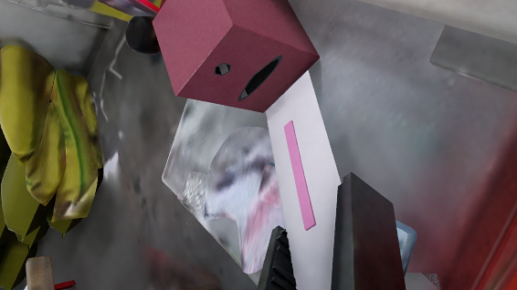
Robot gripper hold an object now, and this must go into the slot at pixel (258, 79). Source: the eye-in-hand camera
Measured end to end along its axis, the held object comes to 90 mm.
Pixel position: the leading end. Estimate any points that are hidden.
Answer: (285, 91)
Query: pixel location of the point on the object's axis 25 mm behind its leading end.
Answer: (295, 133)
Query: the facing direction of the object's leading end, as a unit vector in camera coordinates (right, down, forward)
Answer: [-0.14, -0.75, 0.65]
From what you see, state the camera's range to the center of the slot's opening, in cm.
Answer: 20.4 cm
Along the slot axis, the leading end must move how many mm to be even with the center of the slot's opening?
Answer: 19.0 mm
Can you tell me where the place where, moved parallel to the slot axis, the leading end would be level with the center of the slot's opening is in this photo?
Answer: (271, 61)
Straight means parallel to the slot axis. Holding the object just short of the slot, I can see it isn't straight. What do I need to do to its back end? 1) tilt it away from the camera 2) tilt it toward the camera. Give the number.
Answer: 1
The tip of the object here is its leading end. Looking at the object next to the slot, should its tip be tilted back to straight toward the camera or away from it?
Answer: Its tip should be tilted back toward the camera.
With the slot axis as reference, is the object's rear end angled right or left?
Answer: Left
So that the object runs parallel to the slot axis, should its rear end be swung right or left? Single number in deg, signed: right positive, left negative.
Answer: 9.5
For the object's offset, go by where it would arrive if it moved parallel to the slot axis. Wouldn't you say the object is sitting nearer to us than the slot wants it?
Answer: Yes
